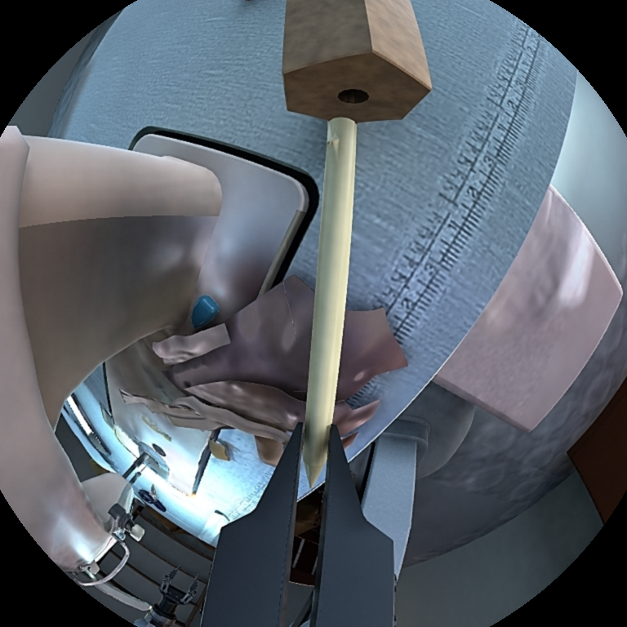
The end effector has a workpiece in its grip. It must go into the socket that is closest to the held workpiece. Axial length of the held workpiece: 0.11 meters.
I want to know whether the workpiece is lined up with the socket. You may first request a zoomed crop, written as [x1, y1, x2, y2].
[260, 60, 440, 240]
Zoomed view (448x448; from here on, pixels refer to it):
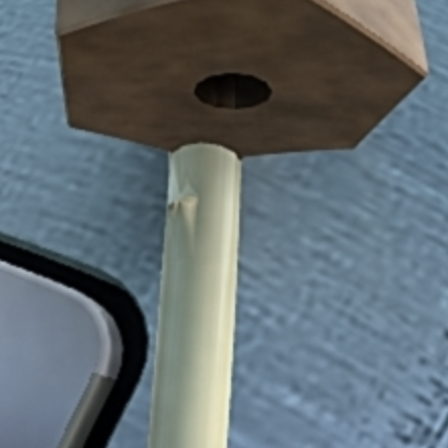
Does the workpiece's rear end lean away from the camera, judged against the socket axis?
No
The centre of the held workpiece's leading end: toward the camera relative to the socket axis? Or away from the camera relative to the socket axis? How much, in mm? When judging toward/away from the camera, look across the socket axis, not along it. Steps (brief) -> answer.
Leading end at (205, 162), socket at (232, 91)
Gap along the axis ≈ 11.1 mm
Pushed straight in, it lands at (202, 82)
Its miss has a component of 9.4 px toward the camera
Scale that way ≈ 4.16 px/mm
Offset = 9.4 / 4.16 = 2.3 mm
=> Toward, 2.3 mm
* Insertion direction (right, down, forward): [-0.01, -0.95, -0.32]
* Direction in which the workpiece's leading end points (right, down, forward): [0.08, -0.99, -0.15]
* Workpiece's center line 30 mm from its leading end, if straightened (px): (208, 425)
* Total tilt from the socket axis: 11°
